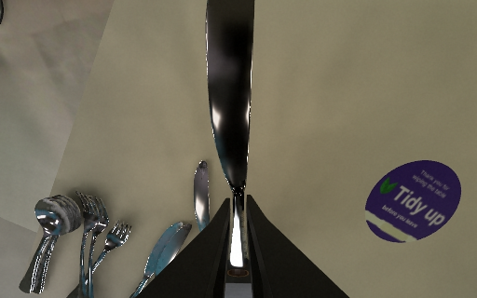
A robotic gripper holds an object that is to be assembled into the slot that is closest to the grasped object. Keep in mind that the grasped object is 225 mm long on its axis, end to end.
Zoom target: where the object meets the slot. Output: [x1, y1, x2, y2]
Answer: [180, 198, 280, 298]
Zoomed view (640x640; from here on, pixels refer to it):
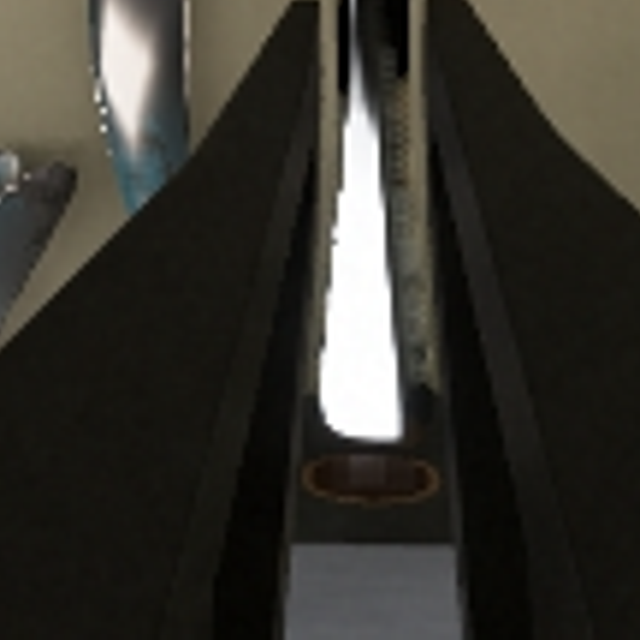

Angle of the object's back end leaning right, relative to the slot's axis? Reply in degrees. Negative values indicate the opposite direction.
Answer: 1

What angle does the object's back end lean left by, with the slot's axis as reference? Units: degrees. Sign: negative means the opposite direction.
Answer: -1

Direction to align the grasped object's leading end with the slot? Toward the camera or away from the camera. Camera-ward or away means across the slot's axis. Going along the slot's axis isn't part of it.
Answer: toward

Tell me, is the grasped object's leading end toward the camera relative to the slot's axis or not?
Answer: no

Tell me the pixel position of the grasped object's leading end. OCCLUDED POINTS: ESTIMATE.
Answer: (374, 442)

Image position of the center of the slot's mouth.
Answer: (370, 478)

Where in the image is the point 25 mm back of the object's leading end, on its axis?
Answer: (373, 369)

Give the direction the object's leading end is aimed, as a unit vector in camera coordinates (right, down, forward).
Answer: [0.00, 0.85, 0.53]

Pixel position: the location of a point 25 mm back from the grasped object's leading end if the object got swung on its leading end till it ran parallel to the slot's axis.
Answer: (371, 370)

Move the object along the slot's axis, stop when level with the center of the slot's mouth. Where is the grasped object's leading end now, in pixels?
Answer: (374, 445)

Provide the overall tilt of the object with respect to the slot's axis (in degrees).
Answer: 1
